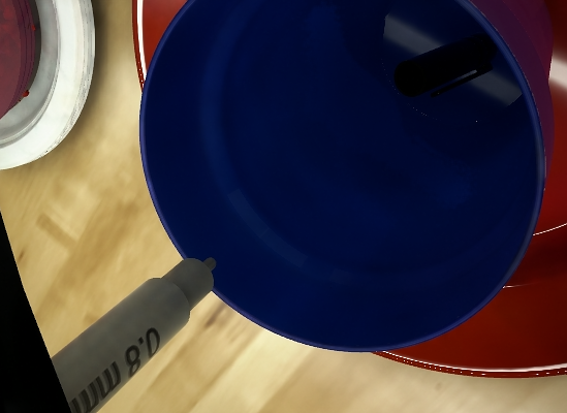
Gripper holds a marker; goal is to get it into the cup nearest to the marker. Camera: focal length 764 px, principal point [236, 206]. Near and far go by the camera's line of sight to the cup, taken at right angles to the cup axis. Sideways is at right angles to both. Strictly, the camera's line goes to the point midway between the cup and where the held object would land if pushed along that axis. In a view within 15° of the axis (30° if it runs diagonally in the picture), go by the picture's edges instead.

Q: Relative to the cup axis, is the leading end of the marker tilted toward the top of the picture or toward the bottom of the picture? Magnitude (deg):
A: 0 deg

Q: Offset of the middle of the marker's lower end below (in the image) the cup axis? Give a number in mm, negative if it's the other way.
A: 0.5

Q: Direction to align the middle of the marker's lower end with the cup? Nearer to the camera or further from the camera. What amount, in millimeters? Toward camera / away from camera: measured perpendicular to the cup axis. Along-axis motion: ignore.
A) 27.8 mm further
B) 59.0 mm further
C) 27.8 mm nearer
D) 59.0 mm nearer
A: C

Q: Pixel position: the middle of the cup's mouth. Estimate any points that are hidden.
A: [319, 165]

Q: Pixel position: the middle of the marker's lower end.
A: [213, 261]

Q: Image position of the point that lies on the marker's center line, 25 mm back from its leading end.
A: [152, 315]

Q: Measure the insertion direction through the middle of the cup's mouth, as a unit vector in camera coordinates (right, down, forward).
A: [0.44, -0.35, 0.83]

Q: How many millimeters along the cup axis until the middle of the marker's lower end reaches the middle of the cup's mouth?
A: 12.9 mm

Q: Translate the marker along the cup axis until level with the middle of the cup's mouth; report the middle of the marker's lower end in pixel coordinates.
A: [239, 238]

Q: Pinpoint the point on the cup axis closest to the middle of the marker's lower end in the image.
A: [296, 185]

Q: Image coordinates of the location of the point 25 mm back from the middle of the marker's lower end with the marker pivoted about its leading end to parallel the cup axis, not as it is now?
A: [151, 314]
